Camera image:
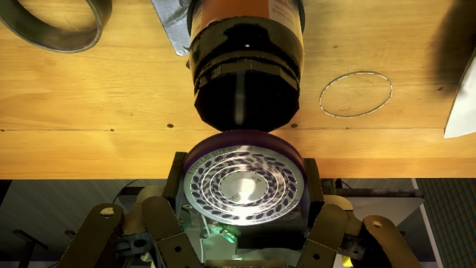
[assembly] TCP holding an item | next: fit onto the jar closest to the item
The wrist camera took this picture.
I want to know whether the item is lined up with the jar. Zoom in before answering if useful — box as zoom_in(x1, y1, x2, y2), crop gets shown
zoom_in(100, 8, 360, 268)
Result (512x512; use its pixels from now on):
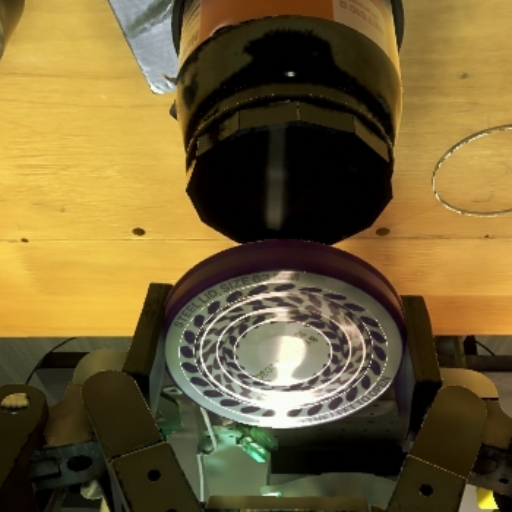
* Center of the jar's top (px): (290, 194)
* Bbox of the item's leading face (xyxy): [161, 238, 405, 405]
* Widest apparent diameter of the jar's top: 207 px
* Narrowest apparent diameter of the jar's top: 130 px
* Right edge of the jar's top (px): (394, 192)
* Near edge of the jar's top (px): (290, 120)
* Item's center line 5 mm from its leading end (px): (283, 345)
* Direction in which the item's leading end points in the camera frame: [0.01, -0.65, 0.76]
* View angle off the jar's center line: 51.6°
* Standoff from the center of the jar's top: 0.038 m
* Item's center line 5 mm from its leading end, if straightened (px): (283, 348)
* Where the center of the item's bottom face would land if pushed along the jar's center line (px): (282, 219)
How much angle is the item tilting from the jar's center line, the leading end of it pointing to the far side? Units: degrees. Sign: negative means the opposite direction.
15.5
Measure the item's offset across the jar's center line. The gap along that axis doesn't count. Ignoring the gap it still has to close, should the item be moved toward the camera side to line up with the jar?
Yes
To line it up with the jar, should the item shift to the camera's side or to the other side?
the camera's side
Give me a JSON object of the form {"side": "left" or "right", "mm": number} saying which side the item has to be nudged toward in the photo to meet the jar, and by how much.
{"side": "right", "mm": 2}
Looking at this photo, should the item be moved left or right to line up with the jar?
It should be moved right.
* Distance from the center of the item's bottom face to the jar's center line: 0.012 m
